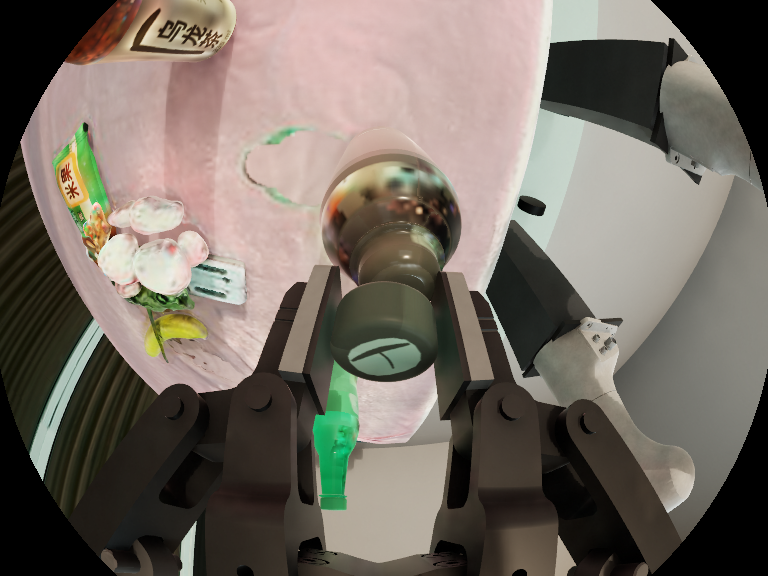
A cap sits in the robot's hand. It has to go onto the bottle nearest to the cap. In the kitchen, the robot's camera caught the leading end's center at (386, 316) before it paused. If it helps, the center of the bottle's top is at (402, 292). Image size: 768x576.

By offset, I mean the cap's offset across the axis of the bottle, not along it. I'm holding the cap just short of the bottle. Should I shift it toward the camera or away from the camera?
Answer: I should shift it toward the camera.

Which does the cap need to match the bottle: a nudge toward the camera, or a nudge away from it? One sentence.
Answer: It needs a nudge toward the camera.

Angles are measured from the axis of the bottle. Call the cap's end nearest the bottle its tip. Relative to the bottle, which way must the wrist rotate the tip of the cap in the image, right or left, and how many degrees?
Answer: Left, 5 degrees

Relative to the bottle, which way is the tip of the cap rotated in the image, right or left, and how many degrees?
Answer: Right, 5 degrees

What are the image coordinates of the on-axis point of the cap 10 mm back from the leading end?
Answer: (385, 342)

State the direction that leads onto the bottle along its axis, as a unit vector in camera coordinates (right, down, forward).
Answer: [-0.07, -0.65, 0.76]

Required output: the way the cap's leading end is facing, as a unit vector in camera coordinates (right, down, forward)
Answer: [0.02, -0.66, 0.75]

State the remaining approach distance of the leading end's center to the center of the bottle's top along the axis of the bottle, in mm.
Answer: 4.0 mm

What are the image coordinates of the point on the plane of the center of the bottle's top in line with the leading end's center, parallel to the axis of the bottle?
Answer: (385, 306)

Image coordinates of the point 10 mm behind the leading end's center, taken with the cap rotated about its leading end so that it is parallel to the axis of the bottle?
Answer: (388, 342)
